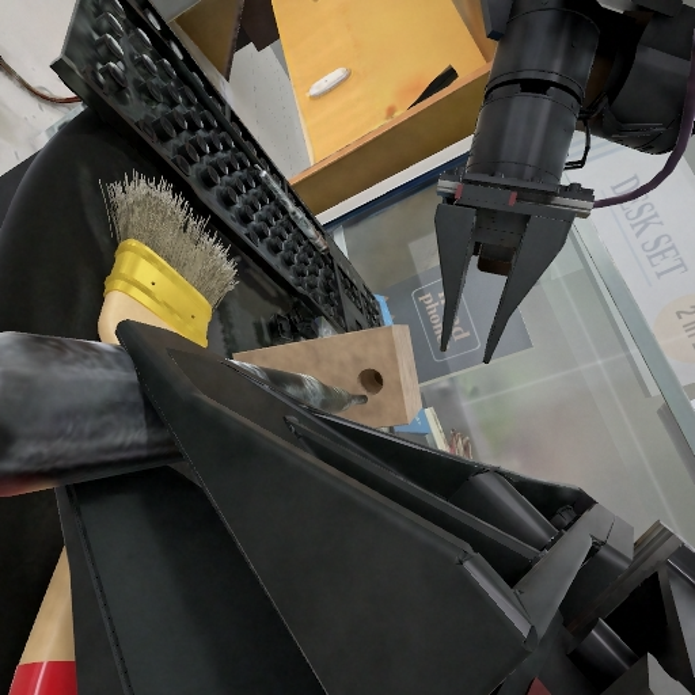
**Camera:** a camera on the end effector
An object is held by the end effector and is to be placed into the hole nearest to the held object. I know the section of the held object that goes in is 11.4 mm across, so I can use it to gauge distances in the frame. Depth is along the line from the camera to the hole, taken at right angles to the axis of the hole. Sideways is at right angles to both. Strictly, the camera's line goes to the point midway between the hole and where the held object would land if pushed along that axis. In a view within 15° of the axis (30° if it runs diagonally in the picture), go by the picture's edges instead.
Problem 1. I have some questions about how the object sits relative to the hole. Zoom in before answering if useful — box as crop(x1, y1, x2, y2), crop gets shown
crop(280, 310, 420, 450)
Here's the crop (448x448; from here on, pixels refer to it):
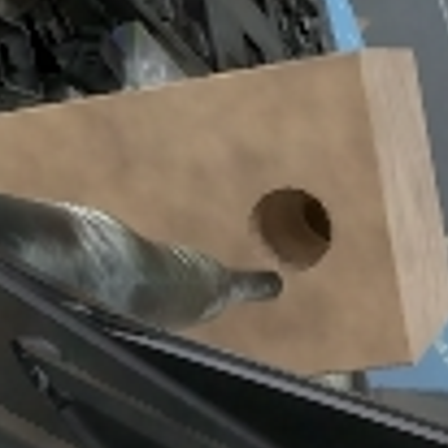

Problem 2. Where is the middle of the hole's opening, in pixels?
(289, 230)

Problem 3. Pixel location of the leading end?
(268, 285)

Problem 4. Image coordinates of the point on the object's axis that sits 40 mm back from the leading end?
(133, 290)

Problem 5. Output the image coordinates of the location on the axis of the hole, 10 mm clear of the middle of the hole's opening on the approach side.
(271, 238)

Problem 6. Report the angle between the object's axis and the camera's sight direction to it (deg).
22.3°

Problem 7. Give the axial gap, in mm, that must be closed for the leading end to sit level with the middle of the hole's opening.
14.6 mm

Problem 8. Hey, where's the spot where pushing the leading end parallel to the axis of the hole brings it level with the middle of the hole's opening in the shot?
(293, 269)

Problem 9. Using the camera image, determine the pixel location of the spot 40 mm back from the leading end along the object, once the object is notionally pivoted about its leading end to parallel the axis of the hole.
(174, 341)

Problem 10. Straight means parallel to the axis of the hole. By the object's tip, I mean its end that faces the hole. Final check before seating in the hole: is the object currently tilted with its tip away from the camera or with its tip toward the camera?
It is tilted with its tip 2.5° toward the camera.

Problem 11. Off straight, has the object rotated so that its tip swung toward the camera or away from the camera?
Toward the camera

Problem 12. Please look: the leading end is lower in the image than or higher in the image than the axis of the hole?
lower

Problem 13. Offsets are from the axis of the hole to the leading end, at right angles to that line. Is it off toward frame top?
No

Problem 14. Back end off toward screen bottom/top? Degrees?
Toward screen top, 10.4°

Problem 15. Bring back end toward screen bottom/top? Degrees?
Toward screen bottom, 10.4°
